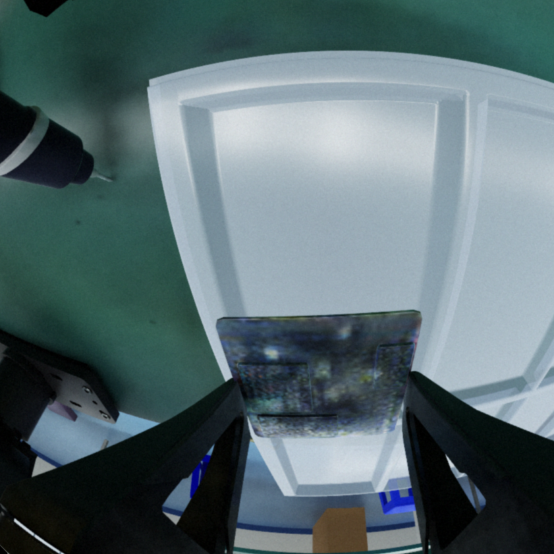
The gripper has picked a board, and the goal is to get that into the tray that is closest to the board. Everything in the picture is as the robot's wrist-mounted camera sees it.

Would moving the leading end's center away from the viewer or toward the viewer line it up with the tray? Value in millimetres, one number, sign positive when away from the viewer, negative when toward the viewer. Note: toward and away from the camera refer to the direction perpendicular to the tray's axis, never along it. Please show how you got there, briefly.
Leading end at [322, 390], tray at [334, 323]
Gap along the axis ≈ 29.6 mm
Pushed straight in, it lands at [320, 331]
Its miss has a component of 7.3 px away from the viewer
Scale that way ≈ 1.8 px/mm
Offset = 7.3 / 1.8 = 4.1 mm
Final answer: -4.1
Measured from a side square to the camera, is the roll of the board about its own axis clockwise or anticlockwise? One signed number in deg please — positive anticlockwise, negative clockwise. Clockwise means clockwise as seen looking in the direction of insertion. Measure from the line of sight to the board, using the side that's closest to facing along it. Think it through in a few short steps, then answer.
Across its leading end, its midline runs from [238, 390] to [406, 384]
Square to the camera, that would run from [237, 388] to [406, 385]
So it's rolled about 1° anticlockwise
Final answer: 1
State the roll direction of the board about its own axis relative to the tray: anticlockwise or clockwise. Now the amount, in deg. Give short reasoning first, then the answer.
Across its leading end, its midline runs from [238, 390] to [406, 384]
Matched to the tray, that would run from [238, 390] to [406, 384]
So it's rolled about 0°
Final answer: 0°
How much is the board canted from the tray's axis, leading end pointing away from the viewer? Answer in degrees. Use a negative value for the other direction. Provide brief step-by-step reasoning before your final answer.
If it were straight, the board would be seen about 55° from end-on
It's seen about 53° from end-on
Its tail end leans 55 - 53 = 2° toward the viewer, so its leading end points away from the viewer
Final answer: 2
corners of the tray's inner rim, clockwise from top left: [180, 103], [467, 93], [406, 419], [263, 425]
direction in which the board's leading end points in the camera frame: [0.00, -0.45, 0.89]
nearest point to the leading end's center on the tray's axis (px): [338, 382]
